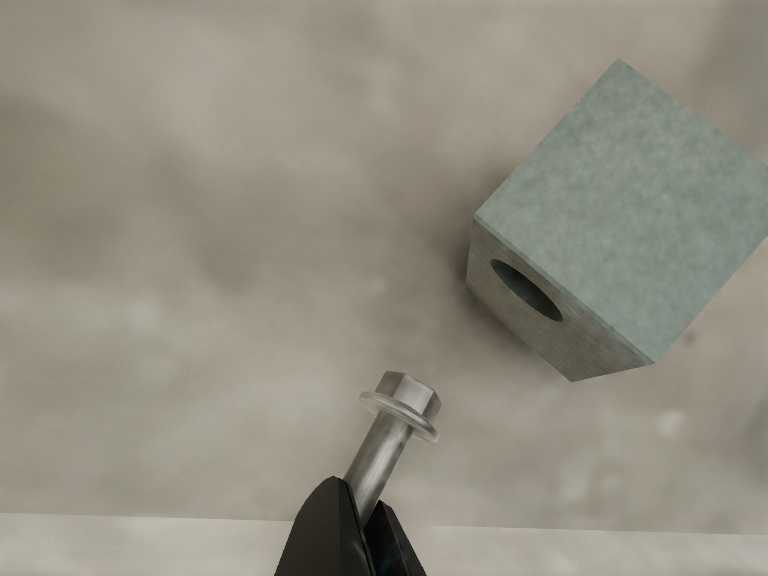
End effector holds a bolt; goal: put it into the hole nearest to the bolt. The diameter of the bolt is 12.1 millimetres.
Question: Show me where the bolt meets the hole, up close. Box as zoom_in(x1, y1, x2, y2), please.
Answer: zoom_in(280, 200, 640, 560)
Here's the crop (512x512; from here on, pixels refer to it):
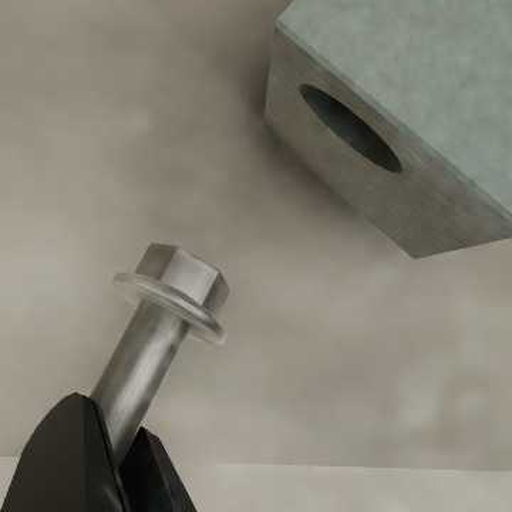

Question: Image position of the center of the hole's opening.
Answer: [349, 128]

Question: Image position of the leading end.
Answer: [192, 264]

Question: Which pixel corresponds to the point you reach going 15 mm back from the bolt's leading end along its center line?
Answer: [115, 405]

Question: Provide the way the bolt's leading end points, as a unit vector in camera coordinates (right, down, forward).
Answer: [0.48, -0.81, 0.34]

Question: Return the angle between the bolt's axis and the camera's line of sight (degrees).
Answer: 76 degrees

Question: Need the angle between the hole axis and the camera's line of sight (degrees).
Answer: 78 degrees

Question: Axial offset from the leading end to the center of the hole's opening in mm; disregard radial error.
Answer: 20.9 mm

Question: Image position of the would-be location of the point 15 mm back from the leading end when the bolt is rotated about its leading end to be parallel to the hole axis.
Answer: [86, 380]

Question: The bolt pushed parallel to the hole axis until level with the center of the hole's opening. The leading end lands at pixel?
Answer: [335, 106]

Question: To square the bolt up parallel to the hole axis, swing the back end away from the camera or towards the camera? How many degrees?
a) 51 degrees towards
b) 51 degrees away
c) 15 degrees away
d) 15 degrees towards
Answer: c

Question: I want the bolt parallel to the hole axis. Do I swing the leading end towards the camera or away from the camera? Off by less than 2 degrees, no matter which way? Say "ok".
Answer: towards

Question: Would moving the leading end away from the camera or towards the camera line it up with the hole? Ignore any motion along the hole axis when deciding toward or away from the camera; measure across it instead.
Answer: away
